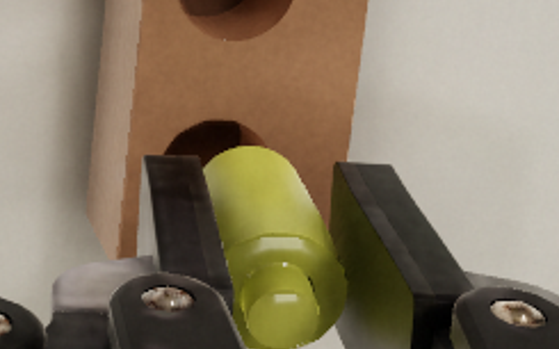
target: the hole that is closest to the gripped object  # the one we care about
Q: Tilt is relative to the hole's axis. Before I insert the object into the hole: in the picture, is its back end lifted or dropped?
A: Dropped
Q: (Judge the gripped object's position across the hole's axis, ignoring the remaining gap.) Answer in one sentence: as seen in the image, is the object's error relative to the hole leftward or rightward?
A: Its error is leftward.
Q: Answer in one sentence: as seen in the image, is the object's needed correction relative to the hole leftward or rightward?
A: Its needed correction is rightward.
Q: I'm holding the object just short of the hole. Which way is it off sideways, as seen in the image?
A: Left.
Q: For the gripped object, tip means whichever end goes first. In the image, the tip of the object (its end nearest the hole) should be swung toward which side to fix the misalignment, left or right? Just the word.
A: left
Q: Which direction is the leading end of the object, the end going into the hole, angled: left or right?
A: right
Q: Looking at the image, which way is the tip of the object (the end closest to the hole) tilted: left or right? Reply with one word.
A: right
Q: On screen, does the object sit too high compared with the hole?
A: Yes
